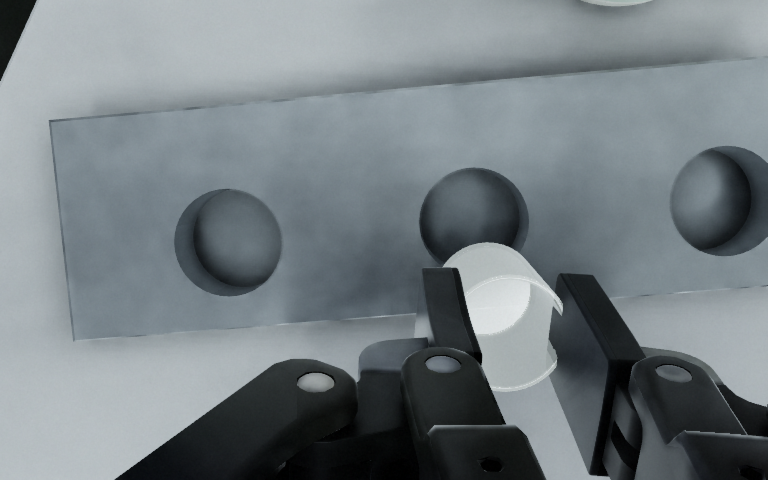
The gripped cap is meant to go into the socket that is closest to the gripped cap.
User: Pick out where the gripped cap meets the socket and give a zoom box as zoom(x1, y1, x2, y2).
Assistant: zoom(260, 80, 650, 470)
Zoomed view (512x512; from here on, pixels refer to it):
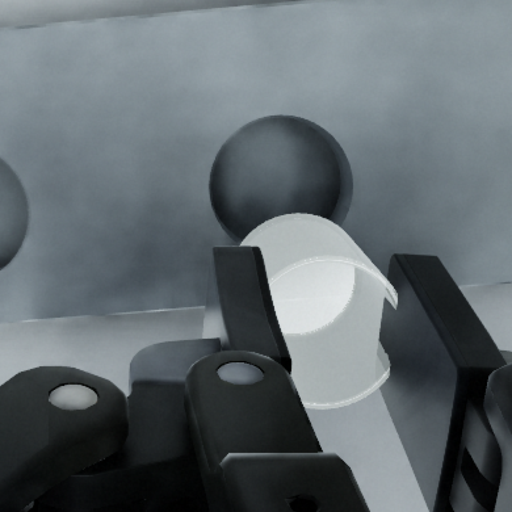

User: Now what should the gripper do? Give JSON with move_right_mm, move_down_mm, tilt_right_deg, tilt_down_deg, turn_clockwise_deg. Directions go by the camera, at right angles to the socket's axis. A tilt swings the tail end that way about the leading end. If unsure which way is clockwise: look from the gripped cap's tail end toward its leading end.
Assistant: {"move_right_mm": -2.2, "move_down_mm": -15.0, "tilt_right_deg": -4, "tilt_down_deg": -10, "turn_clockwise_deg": 0}

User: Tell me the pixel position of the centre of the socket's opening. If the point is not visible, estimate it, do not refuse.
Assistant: (280, 186)

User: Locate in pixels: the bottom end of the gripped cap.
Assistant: (295, 276)

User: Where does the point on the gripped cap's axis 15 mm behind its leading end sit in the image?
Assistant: (310, 304)

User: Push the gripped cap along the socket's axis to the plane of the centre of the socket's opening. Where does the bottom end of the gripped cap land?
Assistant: (293, 273)

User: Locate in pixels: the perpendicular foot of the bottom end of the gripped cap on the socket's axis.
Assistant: (282, 188)
